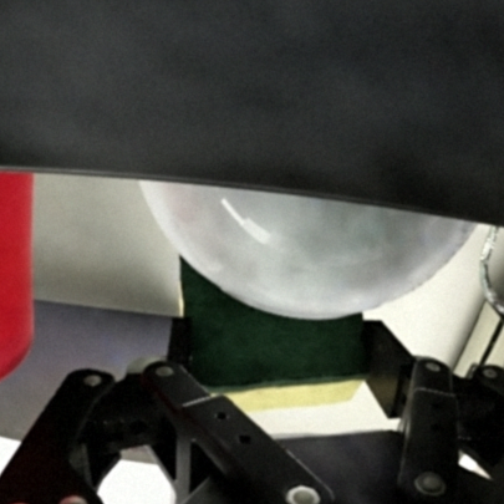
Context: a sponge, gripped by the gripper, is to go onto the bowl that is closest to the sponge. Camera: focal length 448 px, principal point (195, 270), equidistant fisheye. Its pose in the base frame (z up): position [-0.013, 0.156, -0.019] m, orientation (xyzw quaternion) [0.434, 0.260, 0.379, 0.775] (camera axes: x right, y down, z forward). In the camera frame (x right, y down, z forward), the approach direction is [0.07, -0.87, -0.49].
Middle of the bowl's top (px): (291, 267)
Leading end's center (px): (272, 295)
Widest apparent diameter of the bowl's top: 176 px
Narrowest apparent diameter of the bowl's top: 83 px
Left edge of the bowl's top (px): (204, 250)
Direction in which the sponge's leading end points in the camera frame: [0.04, -0.70, -0.71]
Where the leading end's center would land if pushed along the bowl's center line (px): (280, 253)
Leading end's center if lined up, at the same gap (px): (282, 310)
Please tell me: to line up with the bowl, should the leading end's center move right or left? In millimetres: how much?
Right, 5 mm
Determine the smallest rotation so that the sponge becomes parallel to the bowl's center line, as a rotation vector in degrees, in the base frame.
[-8, -14, 0]
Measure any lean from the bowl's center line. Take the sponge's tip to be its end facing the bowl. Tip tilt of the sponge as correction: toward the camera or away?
As correction, the tip should be tilted 16° away from the camera.
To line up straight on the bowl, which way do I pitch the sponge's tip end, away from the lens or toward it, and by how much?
Away from the lens, 16°
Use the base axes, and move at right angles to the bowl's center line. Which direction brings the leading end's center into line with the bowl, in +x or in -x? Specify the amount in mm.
-x, 7 mm
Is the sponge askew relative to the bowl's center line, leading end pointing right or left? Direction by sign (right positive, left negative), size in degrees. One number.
3
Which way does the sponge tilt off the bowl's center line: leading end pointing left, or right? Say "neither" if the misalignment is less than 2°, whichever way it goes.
Right
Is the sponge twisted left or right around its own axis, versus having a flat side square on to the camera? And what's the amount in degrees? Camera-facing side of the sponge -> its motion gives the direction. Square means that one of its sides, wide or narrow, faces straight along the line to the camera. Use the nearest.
Right, 21°
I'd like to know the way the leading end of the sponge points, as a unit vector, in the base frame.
[-0.24, 0.14, -0.96]
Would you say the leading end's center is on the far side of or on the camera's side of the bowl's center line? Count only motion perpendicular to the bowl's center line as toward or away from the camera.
Far side
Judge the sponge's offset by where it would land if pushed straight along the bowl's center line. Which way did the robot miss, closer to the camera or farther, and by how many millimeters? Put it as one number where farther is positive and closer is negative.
+10 mm
